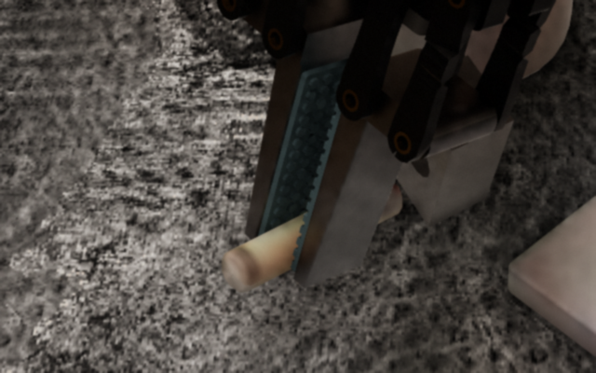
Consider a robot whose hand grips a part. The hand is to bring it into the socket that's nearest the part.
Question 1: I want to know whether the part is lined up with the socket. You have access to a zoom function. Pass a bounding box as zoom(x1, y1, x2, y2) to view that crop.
zoom(330, 120, 460, 250)
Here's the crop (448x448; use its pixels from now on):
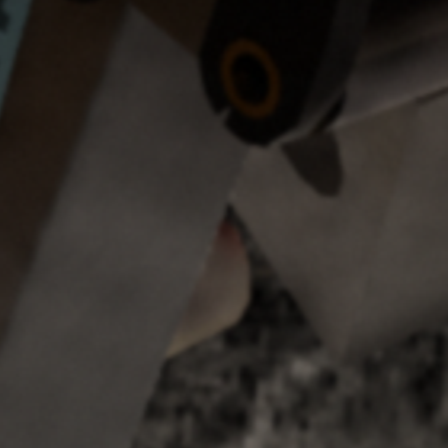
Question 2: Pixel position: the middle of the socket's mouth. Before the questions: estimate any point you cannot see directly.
(299, 125)
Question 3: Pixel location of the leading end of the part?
(211, 253)
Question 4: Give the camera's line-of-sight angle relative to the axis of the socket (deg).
70°
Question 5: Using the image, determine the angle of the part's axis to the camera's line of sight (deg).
55°
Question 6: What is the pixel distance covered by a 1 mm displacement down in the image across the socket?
11.4
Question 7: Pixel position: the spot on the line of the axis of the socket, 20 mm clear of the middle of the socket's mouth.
(106, 221)
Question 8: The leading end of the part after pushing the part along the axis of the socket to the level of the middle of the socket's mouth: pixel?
(318, 199)
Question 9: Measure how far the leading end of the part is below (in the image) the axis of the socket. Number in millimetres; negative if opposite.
7
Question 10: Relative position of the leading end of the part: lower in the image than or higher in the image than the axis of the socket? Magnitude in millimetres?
Lower, 7 mm
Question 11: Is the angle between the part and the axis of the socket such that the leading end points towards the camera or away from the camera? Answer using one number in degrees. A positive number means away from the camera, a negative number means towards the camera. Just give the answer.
16
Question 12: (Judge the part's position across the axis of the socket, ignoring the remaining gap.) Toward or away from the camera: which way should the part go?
Toward the camera
